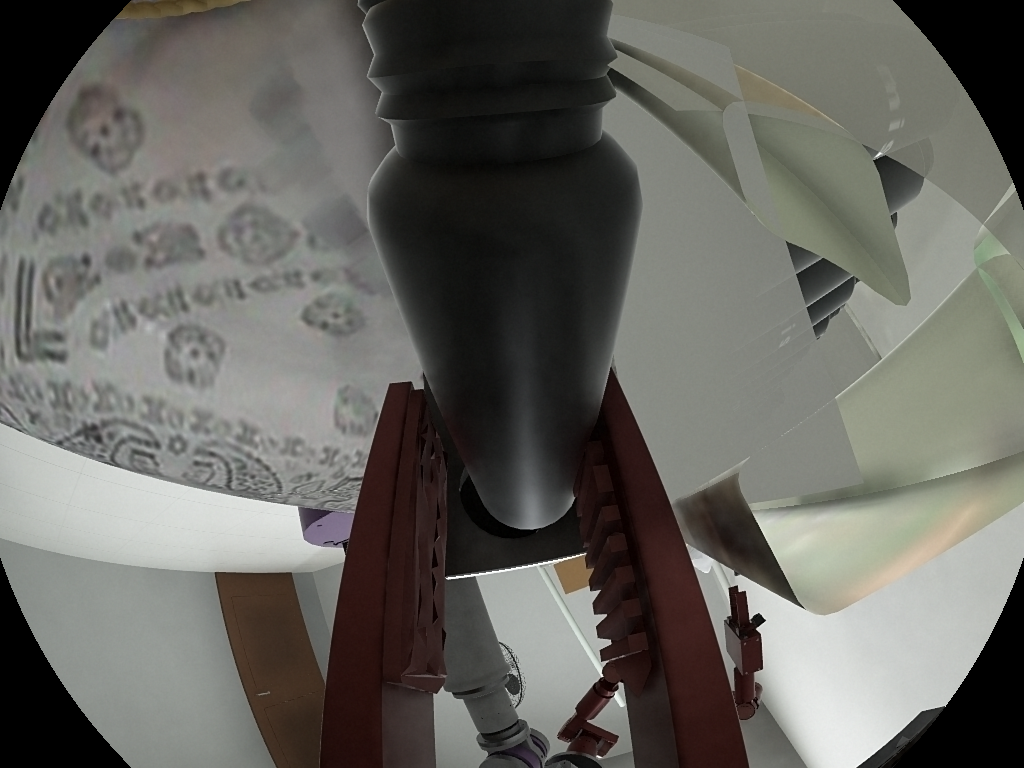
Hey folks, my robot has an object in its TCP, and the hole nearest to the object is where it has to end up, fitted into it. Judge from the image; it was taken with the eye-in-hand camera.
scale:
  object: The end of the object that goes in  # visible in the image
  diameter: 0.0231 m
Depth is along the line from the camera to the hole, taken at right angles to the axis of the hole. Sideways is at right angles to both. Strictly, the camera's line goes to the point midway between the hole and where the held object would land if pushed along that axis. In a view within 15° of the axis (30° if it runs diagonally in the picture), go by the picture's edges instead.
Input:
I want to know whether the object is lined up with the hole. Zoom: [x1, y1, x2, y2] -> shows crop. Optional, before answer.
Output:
[260, 160, 810, 710]
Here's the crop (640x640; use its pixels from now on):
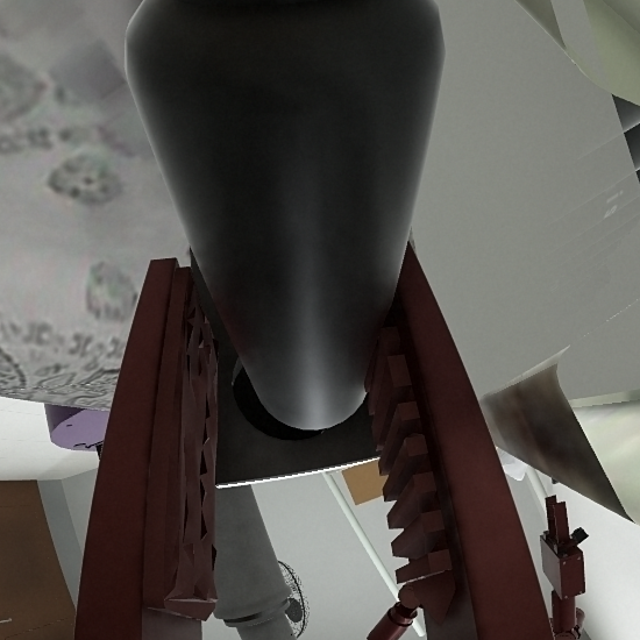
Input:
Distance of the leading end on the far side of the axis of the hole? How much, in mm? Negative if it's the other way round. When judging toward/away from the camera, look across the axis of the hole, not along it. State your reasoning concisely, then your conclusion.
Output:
Leading end at [312, 376], hole at [291, 382]
Gap along the axis ≈ 4.5 mm
Pushed straight in, it lands at [308, 381]
Its miss has a component of 8.9 px away from the camera
Scale that way ≈ 4.5 px/mm
Offset = 8.9 / 4.5 = 2.0 mm
So: 2.0
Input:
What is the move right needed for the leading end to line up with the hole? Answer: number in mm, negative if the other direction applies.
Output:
-3.0
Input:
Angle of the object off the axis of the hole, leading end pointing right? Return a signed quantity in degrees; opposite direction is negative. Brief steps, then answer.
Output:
Leading end at [312, 376]
50 mm back along its center line: [299, 207]
If it were straight, that would be at [401, 236]
The difference has a component of 102.5 px left
At about 9.84 px/mm, that's 102.5 / 9.84 = 10.4 mm
Its back end leans asin(10.4 / 50) = 12° that way, so its leading end points right
So: 12
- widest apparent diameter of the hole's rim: 117 px
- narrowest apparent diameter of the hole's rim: 111 px
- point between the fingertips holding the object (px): [284, 304]
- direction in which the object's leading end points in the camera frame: [0.06, 0.57, 0.82]
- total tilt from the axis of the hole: 12°
